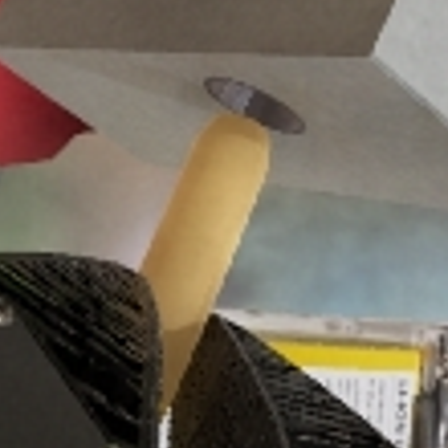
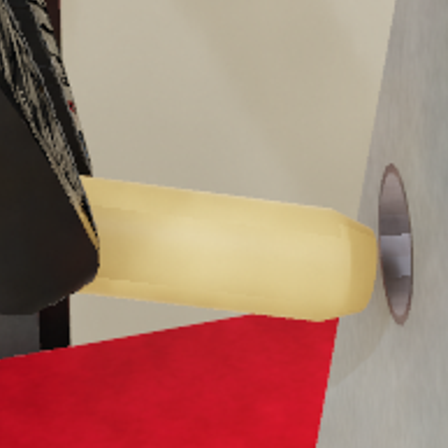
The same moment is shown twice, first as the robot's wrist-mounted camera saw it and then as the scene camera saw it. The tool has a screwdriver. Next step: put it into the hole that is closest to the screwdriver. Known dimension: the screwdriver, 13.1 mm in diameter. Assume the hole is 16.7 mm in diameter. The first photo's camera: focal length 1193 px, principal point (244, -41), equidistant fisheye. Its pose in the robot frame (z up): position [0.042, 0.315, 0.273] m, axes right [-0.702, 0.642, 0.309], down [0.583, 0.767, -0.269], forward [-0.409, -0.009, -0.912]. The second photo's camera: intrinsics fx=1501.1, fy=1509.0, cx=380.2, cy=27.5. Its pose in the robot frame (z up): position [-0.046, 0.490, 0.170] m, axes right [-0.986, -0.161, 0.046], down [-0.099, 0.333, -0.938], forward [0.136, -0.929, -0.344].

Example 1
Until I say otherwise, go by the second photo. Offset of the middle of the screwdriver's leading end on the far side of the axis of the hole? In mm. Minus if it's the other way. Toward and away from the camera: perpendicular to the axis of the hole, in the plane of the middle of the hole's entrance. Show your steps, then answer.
The second photo: leading end at (363, 269), hole at (394, 244)
The first photo: leading end at (241, 129), hole at (254, 106)
Let g be the gap along the axis, d the offset away from the second photo's camera, and s the offset downward in the second photo
s ≈ 2.8 mm
In the second photo it looks 3.9 mm out along the axis: 0.98 g + 0.21 d = 3.9
In the first photo it looks -0.3 mm across the axis (right is positive): -0.96 d + 0.29 s = -0.3
Solving: g = 3.7 mm, d = 1.2 mm
=> 1.2
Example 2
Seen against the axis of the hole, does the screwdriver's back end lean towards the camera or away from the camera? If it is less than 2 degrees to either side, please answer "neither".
Towards
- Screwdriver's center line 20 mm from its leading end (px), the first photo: (199, 230)
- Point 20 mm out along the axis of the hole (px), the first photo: (203, 211)
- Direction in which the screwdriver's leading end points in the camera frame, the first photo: [0.34, -0.75, 0.57]
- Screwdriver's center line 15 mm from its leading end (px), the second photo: (241, 254)
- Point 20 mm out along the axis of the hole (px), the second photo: (226, 254)
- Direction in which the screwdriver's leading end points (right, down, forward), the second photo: [0.94, 0.17, 0.29]
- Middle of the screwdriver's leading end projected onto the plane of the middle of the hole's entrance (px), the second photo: (394, 267)
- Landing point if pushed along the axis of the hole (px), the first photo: (251, 109)
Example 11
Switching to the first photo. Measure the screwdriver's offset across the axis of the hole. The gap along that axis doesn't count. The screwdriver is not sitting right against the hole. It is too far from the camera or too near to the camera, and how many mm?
Too far from the camera, by 3.0 mm.
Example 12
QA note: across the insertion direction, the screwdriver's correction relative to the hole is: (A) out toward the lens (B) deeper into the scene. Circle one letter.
A
